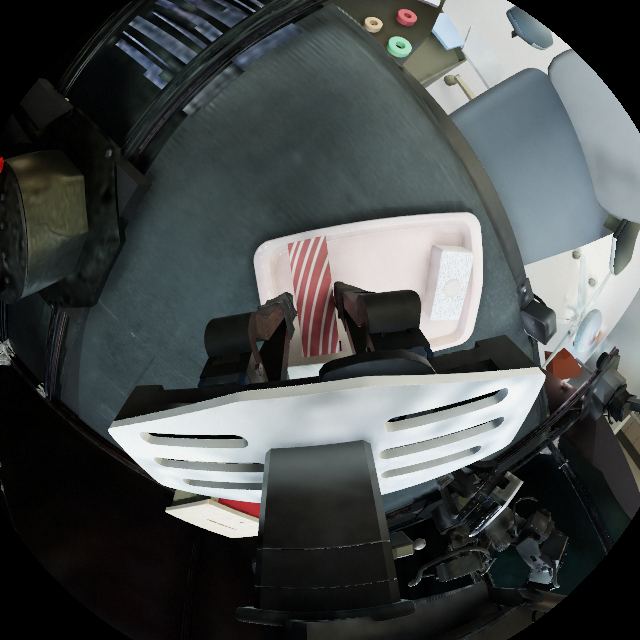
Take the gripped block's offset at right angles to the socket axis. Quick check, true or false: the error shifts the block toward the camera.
True
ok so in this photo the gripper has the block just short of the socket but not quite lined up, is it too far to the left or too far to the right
too far to the left
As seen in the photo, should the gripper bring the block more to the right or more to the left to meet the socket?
It should bring it more to the right.
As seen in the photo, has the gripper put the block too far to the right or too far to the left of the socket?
It has put it too far to the left.
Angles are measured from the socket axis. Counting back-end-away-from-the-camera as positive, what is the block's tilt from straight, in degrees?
17 degrees
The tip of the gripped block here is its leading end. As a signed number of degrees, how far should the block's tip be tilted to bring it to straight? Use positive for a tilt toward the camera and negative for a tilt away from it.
-17°
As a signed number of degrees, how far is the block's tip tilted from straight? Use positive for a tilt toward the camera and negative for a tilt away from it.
+17°
